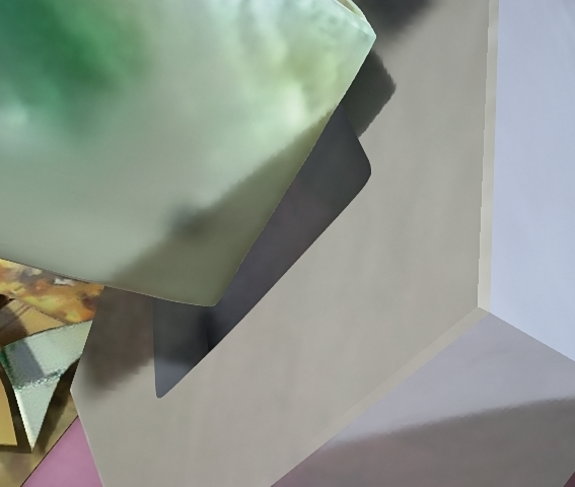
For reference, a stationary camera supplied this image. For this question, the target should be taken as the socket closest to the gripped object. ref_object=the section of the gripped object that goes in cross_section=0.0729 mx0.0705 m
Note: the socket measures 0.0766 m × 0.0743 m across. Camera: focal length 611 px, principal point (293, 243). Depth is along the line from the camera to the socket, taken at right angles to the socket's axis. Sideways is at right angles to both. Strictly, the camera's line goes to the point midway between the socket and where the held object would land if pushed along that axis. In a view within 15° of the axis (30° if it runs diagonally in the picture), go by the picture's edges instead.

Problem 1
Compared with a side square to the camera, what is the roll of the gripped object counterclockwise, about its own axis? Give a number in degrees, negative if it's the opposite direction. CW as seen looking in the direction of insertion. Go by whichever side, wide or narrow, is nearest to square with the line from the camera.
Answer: -20
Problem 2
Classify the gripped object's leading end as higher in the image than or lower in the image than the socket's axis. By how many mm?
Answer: higher, 21.1 mm
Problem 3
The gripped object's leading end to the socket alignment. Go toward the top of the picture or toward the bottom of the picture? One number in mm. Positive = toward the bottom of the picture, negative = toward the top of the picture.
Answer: +21.1
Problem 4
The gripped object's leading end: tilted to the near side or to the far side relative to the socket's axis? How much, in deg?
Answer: near side, 2°
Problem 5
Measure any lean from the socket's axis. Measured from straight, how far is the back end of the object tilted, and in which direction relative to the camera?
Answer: 2°, away from the camera
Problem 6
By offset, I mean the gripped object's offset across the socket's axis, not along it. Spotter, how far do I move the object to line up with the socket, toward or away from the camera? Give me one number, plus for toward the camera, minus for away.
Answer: -1.8 mm
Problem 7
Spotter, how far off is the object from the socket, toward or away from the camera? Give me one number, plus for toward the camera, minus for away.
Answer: +1.8 mm
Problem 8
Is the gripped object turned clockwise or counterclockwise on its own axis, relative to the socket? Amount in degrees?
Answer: counterclockwise, 3°
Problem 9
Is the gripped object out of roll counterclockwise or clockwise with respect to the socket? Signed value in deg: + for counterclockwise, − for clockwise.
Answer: +3
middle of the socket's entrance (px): (232, 198)
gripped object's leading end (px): (260, 112)
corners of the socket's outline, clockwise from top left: (300, 19), (378, 181), (152, 410), (153, 206)
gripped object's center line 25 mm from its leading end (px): (160, 69)
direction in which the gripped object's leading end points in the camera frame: [0.84, 0.28, 0.46]
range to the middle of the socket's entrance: 15.2 cm
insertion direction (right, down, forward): [0.76, 0.40, 0.52]
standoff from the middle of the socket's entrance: 5.7 mm
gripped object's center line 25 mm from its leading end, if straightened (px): (169, 53)
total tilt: 9°
